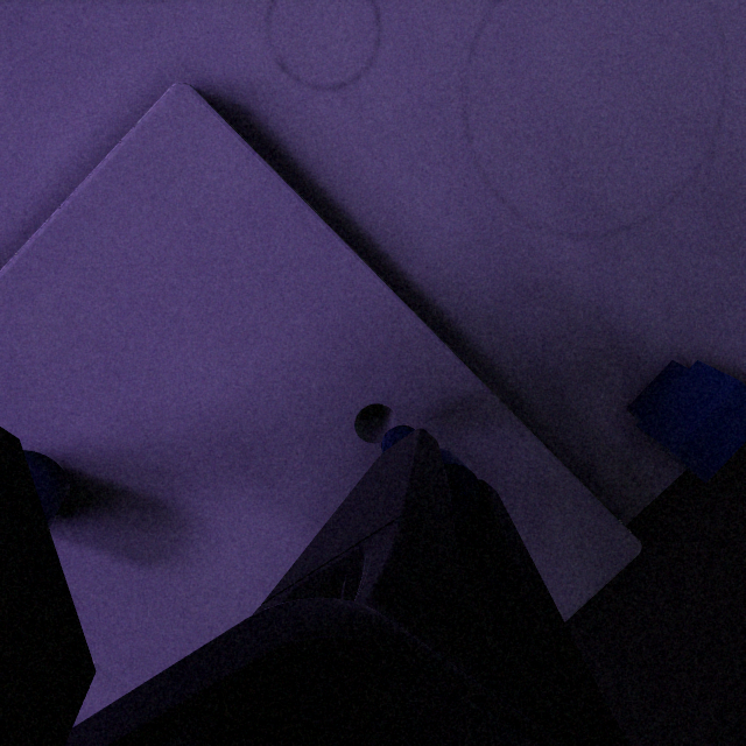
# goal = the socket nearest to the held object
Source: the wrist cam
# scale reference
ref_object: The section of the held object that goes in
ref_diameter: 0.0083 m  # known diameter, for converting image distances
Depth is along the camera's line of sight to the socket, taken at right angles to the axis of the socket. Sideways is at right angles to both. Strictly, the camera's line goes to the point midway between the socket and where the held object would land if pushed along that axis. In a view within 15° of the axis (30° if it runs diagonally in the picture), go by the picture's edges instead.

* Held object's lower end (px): [400, 443]
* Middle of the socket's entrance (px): [375, 423]
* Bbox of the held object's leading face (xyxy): [380, 423, 419, 462]
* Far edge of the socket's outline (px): [384, 440]
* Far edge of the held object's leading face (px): [408, 459]
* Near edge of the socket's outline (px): [366, 406]
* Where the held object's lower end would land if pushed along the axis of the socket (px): [389, 424]

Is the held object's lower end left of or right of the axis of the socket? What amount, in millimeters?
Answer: Right, 2.6 mm

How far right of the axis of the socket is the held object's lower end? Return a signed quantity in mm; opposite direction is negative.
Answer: 2.6

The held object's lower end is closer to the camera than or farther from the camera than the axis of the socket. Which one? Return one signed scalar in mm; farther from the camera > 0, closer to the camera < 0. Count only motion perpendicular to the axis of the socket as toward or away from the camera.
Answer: 1.6

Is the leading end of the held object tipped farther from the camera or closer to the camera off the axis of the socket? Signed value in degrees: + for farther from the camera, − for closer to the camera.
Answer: 2

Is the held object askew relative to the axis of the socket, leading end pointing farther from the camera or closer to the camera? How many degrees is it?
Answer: Farther, 2°
